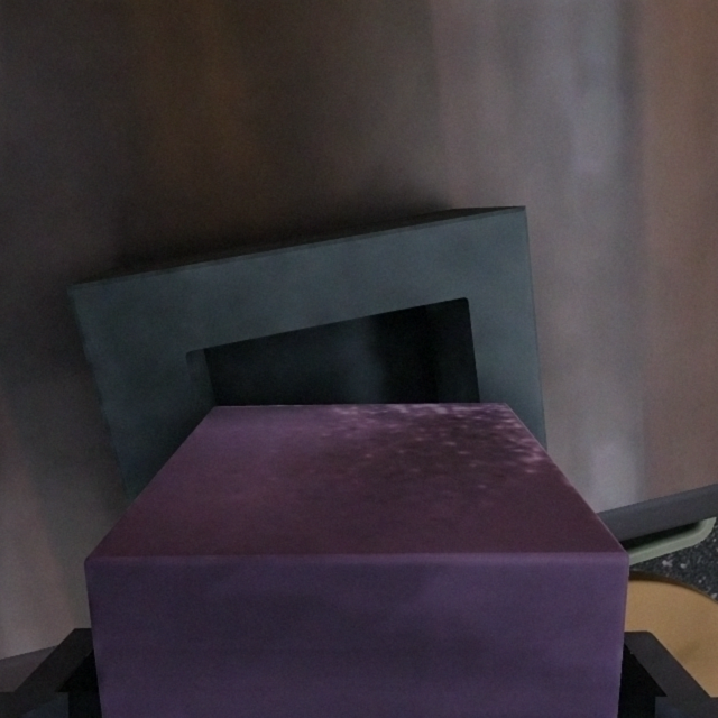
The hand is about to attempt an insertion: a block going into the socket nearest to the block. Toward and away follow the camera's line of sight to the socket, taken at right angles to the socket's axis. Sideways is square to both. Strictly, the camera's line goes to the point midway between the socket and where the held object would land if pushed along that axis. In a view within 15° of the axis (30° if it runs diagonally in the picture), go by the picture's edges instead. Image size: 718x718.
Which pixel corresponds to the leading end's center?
[361, 539]

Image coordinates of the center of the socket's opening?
[354, 456]

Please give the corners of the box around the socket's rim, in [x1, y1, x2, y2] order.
[184, 296, 496, 609]

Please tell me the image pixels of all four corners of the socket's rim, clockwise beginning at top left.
[184, 351], [467, 296], [496, 545], [246, 609]

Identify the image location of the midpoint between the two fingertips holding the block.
[361, 673]

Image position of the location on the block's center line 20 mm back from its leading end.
[360, 608]

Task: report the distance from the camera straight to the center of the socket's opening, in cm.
11.5 cm

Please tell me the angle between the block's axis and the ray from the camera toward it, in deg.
28

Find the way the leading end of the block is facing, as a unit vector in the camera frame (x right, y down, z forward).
[0.01, -0.21, 0.98]

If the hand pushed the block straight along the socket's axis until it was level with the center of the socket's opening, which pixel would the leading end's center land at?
[353, 516]

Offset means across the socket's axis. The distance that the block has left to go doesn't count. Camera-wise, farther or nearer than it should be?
Farther

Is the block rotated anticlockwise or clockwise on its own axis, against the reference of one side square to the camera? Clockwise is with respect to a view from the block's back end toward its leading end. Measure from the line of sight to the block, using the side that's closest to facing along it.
anticlockwise

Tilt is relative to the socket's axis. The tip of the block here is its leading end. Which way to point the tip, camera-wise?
Toward the camera.

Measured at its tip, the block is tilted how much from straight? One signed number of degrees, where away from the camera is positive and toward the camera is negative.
+5°

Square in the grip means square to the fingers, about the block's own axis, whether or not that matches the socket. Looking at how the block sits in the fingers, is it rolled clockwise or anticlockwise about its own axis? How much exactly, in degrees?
1 deg anticlockwise

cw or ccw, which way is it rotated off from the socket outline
cw

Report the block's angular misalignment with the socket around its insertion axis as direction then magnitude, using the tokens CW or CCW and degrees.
CW 8
